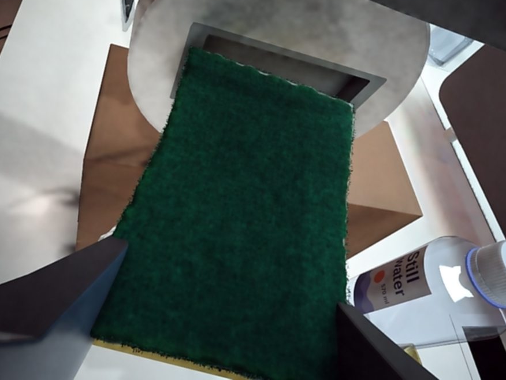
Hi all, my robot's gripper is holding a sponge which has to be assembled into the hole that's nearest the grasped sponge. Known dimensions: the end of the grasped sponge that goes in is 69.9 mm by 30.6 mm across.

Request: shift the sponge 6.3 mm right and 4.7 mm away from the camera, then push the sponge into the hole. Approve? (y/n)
No. Tilt the sponge's tail end 14 degrees right and 5 degrees away from the camera, pivoting on its leading end. Twist it 6 degrees clockwise, as seen from its tail end. Then make that move, and push it straight in.
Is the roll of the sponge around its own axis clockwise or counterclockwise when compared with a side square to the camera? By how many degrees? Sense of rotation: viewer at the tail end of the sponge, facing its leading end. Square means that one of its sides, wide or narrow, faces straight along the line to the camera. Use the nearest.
10 degrees clockwise
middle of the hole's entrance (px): (276, 88)
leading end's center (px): (262, 96)
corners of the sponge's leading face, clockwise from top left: (189, 40), (356, 100), (321, 142), (178, 93)
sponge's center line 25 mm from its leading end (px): (252, 143)
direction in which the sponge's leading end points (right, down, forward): [0.19, -0.80, 0.56]
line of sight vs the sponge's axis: 46 degrees
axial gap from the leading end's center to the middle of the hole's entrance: 7.7 mm
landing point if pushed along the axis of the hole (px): (261, 83)
